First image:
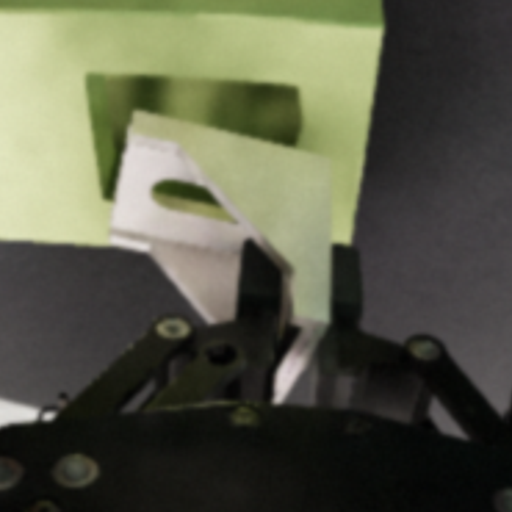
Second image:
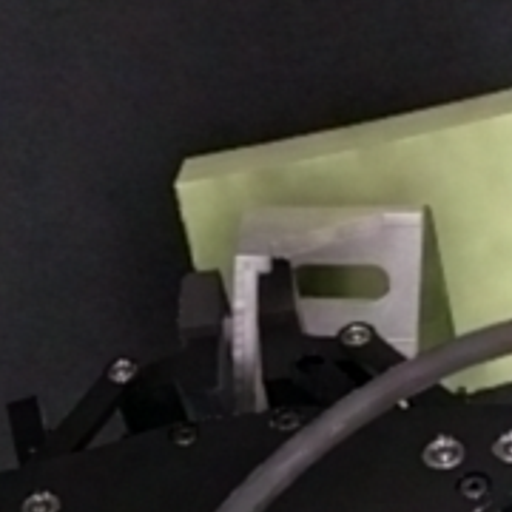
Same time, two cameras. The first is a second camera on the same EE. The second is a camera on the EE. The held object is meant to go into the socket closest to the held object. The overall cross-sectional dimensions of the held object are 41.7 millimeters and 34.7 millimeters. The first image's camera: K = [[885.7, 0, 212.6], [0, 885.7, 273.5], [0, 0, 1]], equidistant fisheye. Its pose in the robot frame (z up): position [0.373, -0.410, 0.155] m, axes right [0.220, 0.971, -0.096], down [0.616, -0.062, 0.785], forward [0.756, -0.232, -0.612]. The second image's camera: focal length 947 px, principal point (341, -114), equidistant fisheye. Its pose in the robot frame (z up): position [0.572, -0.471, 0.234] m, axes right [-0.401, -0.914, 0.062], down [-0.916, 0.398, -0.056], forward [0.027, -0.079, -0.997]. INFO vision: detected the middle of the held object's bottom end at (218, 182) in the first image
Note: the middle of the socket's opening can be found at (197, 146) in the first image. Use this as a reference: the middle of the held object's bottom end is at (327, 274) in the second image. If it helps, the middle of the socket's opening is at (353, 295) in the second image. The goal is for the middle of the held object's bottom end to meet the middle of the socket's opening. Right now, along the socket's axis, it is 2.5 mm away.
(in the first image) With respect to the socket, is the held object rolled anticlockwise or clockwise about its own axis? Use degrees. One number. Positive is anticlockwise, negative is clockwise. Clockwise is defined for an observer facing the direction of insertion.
-13
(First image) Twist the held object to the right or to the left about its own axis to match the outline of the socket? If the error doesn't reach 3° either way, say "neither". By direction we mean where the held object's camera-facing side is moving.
left
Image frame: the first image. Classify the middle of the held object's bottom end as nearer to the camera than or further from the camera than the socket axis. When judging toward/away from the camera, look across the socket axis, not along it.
further
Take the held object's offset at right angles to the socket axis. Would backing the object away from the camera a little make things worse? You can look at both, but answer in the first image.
Yes
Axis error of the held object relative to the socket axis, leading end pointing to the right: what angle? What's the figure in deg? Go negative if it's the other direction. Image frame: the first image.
0
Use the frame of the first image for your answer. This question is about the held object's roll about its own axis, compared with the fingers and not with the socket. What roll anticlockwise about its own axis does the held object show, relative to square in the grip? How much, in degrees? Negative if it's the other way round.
-12
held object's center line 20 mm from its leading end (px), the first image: (209, 258)
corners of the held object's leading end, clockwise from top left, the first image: (136, 150), (308, 188), (297, 212), (130, 176)
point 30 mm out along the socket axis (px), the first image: (179, 261)
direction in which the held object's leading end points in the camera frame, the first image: [0.10, -0.80, 0.59]
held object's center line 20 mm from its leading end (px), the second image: (332, 305)
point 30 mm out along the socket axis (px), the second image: (364, 349)
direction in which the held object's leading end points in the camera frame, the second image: [-0.06, 0.08, 1.00]
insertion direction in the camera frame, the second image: [-0.06, 0.06, 1.00]
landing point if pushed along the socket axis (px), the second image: (327, 271)
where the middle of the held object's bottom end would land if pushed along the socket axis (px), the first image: (220, 173)
